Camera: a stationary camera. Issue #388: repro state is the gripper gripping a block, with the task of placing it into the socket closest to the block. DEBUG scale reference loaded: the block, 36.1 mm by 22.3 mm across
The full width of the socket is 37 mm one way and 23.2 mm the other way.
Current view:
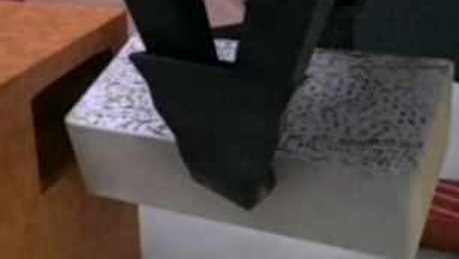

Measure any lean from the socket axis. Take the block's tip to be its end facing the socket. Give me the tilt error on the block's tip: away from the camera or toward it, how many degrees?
Away from the camera, 4°
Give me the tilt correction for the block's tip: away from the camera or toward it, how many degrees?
Toward the camera, 4°
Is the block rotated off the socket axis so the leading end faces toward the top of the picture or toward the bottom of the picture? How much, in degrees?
up, 1 degree
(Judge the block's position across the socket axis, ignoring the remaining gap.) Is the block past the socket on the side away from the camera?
Yes
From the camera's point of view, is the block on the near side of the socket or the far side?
The far side.
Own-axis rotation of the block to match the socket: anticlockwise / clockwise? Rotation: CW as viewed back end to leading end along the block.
clockwise
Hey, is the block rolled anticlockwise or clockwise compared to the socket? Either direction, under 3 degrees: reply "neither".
anticlockwise
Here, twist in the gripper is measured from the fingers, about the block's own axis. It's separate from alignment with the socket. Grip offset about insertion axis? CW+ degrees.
-17°
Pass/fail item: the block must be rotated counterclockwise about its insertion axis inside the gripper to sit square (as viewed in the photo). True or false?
False
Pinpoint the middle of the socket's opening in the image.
[79, 114]
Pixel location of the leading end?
[111, 109]
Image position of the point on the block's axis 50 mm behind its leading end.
[320, 140]
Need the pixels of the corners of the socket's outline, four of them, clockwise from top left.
[30, 96], [111, 43], [117, 128], [41, 196]
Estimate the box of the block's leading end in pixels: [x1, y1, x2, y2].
[60, 31, 151, 193]
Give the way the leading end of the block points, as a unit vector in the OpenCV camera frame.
[-0.87, -0.11, 0.47]
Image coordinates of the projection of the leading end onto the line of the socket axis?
[96, 116]
